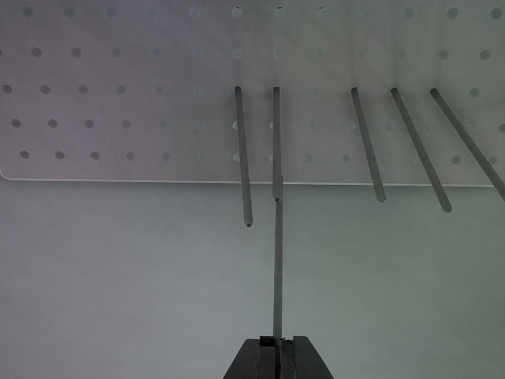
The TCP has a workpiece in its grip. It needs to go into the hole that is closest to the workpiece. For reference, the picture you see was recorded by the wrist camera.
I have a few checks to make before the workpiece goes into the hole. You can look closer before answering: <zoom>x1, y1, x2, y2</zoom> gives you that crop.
<zoom>200, 100, 370, 270</zoom>
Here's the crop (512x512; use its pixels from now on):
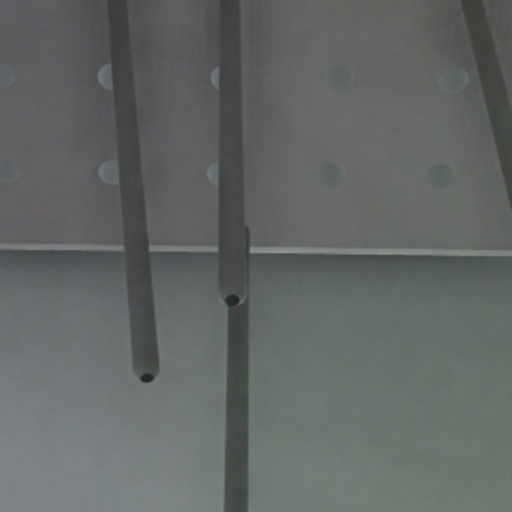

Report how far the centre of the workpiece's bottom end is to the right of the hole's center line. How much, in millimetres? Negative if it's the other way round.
2

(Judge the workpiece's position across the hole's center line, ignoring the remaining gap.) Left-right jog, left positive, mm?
2 mm

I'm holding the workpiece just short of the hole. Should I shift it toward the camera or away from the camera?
I should shift it away from the camera.

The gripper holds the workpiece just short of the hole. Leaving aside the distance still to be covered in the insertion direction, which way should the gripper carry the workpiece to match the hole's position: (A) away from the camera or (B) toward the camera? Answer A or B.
A

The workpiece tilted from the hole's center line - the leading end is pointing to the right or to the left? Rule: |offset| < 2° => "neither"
neither

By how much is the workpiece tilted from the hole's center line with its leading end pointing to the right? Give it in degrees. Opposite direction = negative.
1.1

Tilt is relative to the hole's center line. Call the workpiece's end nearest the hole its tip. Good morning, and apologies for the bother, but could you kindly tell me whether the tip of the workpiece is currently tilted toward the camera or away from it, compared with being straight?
Toward

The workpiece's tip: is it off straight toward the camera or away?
Toward, by 7.6°.

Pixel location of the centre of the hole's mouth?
(221, 173)

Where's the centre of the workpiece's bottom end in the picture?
(239, 226)

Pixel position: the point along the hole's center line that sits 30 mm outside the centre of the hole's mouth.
(221, 378)

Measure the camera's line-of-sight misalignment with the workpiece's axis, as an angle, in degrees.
40.3°

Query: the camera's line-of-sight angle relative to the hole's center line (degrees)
30.8°

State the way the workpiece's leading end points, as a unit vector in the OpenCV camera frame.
[0.05, -0.67, 0.74]

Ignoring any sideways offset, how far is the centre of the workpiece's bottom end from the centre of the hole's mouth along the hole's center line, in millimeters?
13 mm

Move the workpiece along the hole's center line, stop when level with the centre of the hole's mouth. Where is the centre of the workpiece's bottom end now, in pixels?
(238, 151)

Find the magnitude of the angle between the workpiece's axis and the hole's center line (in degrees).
7.7°
